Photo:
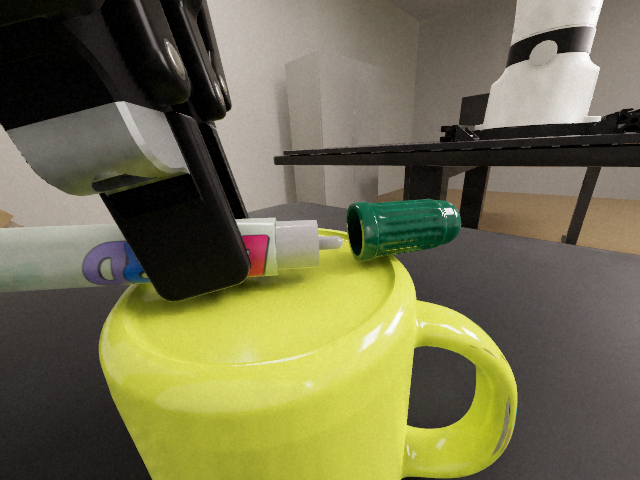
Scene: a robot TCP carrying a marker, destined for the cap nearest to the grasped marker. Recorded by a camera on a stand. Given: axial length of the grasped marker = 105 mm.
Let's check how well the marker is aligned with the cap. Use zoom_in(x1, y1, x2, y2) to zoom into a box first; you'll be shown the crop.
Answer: zoom_in(220, 130, 440, 350)
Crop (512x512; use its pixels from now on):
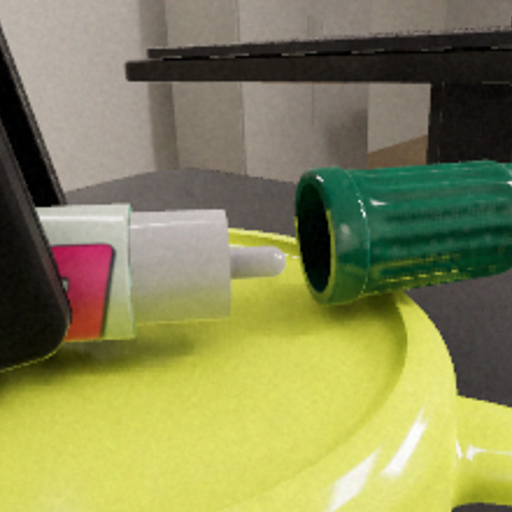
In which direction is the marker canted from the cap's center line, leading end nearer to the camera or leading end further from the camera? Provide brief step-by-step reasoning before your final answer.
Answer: If it were straight, the marker would be seen about 77° from end-on
It's seen about 79° from end-on
Its back end leans 79 - 77 = 2° further from the camera, so its leading end points nearer to the camera
Answer: Nearer
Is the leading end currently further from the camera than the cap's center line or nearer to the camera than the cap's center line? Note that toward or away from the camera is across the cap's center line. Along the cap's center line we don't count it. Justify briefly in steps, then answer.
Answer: Leading end at (286, 261), cap at (313, 237)
Gap along the axis ≈ 5.4 mm
Pushed straight in, it lands at (327, 256)
Its miss has a component of 12.5 px nearer to the camera
Scale that way ≈ 2.26 px/mm
Offset = 12.5 / 2.26 = 5.5 mm
Answer: Nearer
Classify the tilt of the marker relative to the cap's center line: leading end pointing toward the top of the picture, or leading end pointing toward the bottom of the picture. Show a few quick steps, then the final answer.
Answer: Leading end at (286, 261)
20 mm back along its center line: (123, 269)
If it were straight, that would be at (123, 280)
The difference has a component of 11.2 px toward the top of the picture
At about 8.33 px/mm, that's 11.2 / 8.33 = 1.3 mm
Its back end leans asin(1.3 / 20) = 4° that way, so its leading end points toward the bottom of the picture
Answer: Down
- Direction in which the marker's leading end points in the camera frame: [0.99, -0.05, 0.10]
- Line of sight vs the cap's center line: 74°
